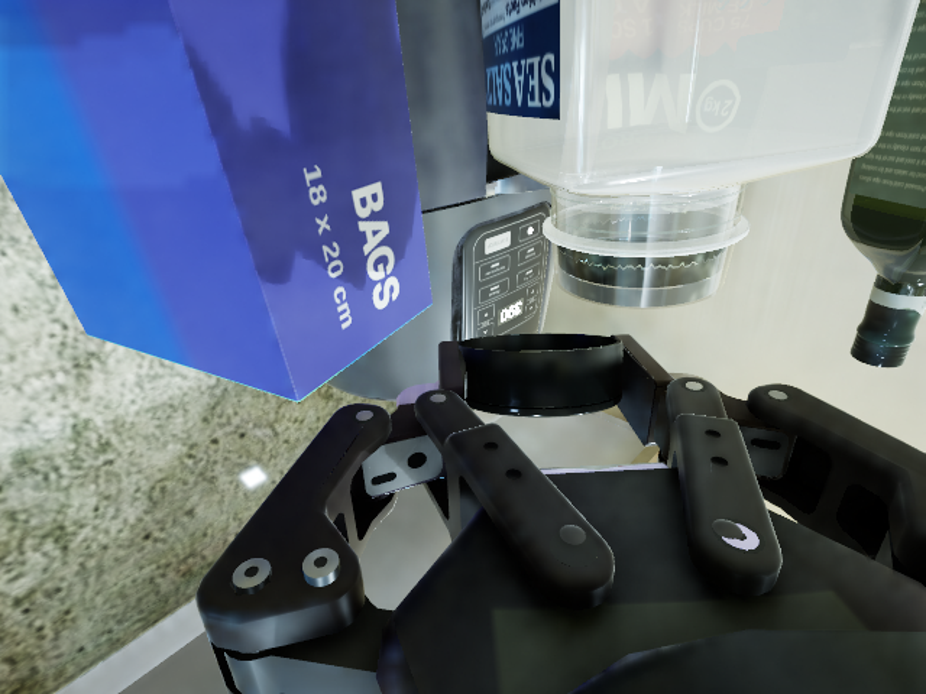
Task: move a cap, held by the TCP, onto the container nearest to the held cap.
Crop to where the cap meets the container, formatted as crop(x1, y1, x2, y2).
crop(300, 80, 870, 650)
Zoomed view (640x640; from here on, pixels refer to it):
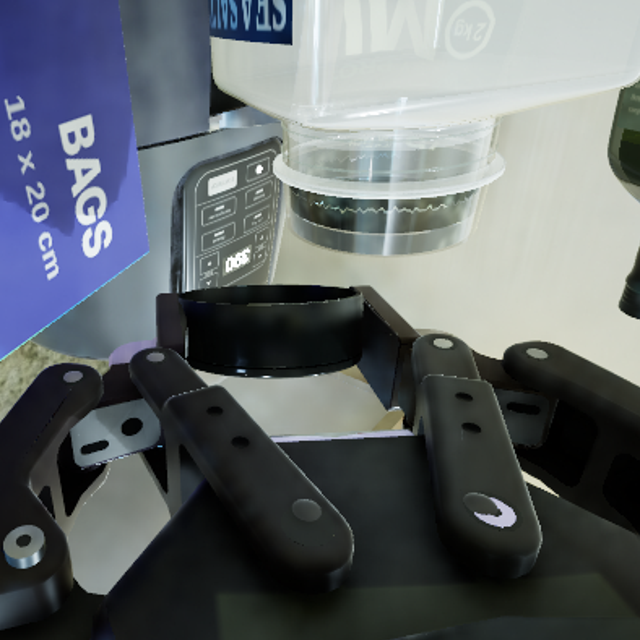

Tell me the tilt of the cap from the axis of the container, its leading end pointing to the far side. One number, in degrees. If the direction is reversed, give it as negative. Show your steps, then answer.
Leading end at x=266, y=293
10 mm back along its center line: x=267, y=325
If it were straight, that would be at x=267, y=321
The difference has a component of 6.3 px to the near side
At about 1.72 px/mm, that's 6.3 / 1.72 = 3.7 mm
Its tail end leans asin(3.7 / 10) = 22° that way, so its leading end points to the far side
Answer: +22

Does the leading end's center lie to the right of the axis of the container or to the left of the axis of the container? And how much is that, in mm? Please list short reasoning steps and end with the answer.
Leading end at x=266, y=293, container at x=376, y=220
Gap along the axis ≈ 21.5 mm
Pushed straight on, it lands at x=265, y=225
Its miss has a component of 111.1 px left
Scale that way ≈ 3.72 px/mm
Offset = 111.1 / 3.72 = 29.9 mm
Answer: 29.9 mm left

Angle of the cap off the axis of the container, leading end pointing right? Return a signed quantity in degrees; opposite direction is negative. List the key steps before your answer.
Leading end at x=266, y=293
10 mm back along its center line: x=267, y=325
If it were straight, that would be at x=267, y=321
The difference has a component of 1.1 px right
At about 3.3 px/mm, that's 1.1 / 3.3 = 0.3 mm
Its tail end leans asin(0.3 / 10) = 2° that way, so its leading end points left
Answer: -2

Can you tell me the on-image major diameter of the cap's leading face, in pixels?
186

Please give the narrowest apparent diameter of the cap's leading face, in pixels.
21

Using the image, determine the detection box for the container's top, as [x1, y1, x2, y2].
[286, 192, 477, 257]

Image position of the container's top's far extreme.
x=370, y=192

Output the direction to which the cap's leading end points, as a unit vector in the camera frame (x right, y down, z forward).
[-0.03, -0.99, -0.12]
